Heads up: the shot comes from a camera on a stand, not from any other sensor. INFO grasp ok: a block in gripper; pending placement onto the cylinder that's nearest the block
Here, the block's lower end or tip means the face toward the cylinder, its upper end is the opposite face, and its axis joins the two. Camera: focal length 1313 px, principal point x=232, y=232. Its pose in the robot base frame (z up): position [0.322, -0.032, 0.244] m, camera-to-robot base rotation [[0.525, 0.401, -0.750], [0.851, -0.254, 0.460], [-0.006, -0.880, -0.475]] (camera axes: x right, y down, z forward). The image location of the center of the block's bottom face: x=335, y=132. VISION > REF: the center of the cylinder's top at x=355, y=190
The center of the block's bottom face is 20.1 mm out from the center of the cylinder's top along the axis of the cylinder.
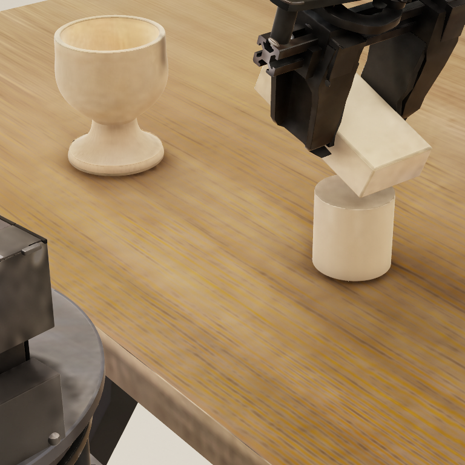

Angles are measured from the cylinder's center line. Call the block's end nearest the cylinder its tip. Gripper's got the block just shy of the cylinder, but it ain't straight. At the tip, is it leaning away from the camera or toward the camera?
Away

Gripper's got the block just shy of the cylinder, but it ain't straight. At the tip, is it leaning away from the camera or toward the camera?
Away

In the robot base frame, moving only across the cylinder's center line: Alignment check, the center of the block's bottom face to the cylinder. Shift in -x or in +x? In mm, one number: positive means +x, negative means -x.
+9.9

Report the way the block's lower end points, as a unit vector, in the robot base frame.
[-0.39, -0.08, -0.92]

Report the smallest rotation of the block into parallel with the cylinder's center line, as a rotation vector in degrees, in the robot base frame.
[5, -23, 0]

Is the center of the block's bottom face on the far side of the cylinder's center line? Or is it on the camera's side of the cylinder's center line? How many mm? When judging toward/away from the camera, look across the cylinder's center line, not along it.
6.6 mm to the far side

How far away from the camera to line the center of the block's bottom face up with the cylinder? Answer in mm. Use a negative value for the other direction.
-6.6

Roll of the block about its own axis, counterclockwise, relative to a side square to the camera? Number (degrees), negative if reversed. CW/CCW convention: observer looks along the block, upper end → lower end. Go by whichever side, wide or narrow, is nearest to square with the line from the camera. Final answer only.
-33

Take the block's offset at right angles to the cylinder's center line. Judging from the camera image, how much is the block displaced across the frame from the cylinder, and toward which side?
7.7 mm toward the left

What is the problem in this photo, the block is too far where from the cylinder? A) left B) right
A

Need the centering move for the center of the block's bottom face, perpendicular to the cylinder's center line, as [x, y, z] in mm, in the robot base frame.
[9.9, 2.2, 0.0]
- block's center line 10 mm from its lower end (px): x=344, y=111
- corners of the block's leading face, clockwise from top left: x=253, y=88, x=312, y=69, x=419, y=175, x=361, y=200
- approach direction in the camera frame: [0.01, 0.88, 0.47]
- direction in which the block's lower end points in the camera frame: [-0.26, 0.67, 0.69]
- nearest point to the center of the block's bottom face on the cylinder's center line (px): x=357, y=140
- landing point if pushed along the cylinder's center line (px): x=334, y=182
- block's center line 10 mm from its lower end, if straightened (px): x=336, y=106
